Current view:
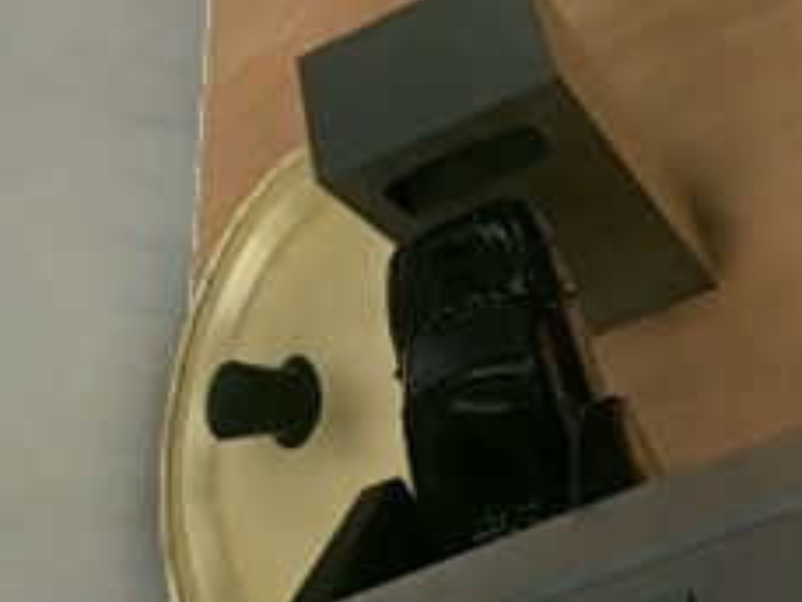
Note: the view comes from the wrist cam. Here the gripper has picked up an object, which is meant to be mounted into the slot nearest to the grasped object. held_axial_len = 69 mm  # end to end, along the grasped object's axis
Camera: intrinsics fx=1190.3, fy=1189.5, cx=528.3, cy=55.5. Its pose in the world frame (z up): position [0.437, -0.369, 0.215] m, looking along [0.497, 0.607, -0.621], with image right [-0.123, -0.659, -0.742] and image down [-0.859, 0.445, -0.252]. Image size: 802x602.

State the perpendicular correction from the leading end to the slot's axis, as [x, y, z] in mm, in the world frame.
[0.4, -2.3, -2.5]
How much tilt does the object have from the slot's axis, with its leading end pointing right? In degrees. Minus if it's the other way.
-1
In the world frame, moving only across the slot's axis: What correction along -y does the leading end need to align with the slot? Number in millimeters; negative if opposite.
2
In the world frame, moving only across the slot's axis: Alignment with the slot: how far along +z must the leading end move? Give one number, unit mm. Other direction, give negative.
-2
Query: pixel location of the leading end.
(457, 220)
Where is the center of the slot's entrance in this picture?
(466, 169)
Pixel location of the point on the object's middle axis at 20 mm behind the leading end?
(486, 332)
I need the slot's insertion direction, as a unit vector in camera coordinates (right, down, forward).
[-0.24, -0.77, 0.60]
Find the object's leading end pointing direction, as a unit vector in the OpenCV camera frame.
[-0.25, -0.78, 0.58]
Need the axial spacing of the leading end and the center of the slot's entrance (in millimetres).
9
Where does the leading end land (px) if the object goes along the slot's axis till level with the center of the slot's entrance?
(447, 174)
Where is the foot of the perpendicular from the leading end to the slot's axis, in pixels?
(478, 215)
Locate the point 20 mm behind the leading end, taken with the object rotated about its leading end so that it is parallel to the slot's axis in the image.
(484, 331)
